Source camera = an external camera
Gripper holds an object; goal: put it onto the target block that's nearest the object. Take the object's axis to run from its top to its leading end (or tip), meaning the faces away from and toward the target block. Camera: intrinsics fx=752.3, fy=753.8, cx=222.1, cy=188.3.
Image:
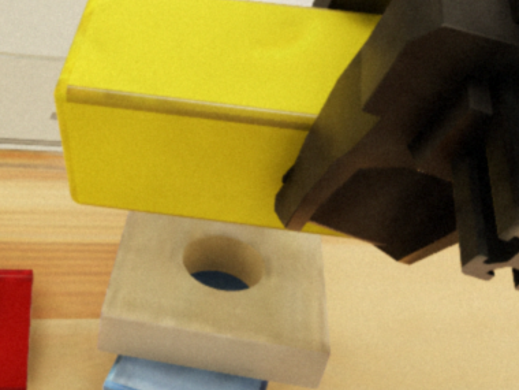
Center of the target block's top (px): (222, 261)
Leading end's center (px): (243, 167)
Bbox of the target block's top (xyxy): [96, 186, 332, 354]
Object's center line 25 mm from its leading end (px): (253, 71)
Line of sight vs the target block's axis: 50.9°
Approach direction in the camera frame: [-0.17, 0.81, 0.55]
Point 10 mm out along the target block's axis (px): (230, 223)
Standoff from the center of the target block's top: 23.7 mm
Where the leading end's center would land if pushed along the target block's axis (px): (222, 262)
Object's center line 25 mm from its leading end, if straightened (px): (269, 47)
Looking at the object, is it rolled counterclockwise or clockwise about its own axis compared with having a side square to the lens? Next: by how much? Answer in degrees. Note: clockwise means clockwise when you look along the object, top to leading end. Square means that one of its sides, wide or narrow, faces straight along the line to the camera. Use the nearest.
Clockwise, 1.3°
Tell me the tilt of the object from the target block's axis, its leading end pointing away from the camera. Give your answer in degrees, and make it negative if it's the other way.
18.4
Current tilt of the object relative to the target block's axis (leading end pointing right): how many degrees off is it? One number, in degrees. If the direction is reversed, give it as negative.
4.1
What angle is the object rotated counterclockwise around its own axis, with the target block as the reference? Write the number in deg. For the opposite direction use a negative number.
-1.4
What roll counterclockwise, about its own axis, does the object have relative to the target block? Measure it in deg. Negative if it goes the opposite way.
-1.4
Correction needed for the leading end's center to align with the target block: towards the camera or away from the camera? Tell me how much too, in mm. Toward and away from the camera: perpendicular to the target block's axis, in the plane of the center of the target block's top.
Away, 0.3 mm
